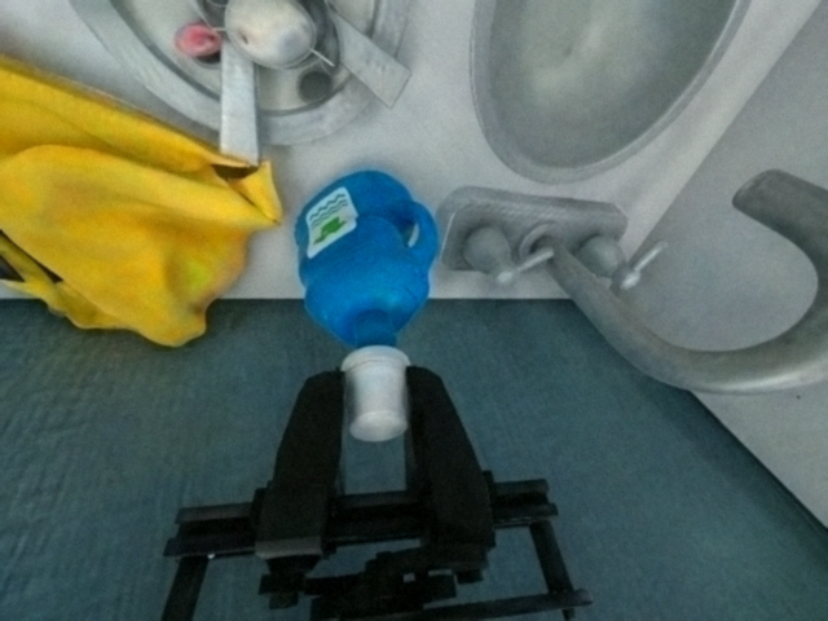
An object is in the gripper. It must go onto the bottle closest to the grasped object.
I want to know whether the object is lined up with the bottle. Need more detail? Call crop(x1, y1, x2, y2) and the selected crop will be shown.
crop(280, 330, 440, 490)
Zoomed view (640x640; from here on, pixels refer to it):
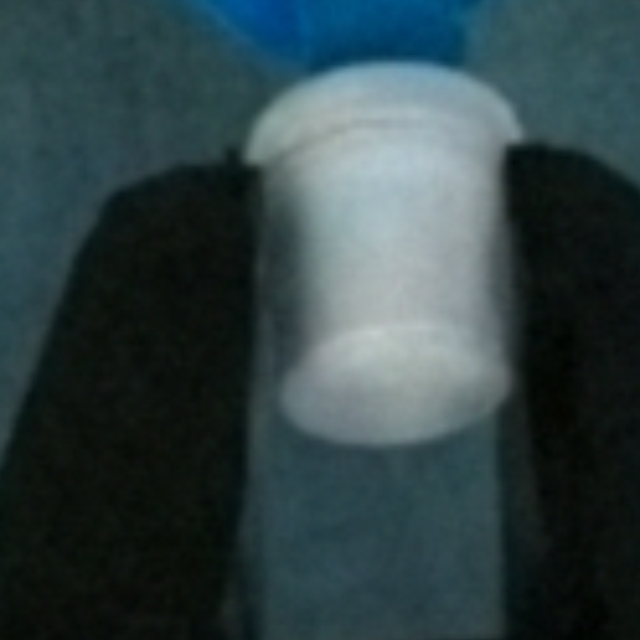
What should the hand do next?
Tilt the object's back end 6 deg to the right, pivoting on its leading end. Shift the object 1.8 mm to the right and 2.3 mm toward the viewer. Then push it straight on.
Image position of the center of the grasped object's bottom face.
(385, 146)
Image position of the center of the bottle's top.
(389, 60)
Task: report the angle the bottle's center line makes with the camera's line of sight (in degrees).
49 deg
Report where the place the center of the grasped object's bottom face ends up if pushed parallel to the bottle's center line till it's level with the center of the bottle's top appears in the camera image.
(373, 80)
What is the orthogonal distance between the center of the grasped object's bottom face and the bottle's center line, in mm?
2.9 mm
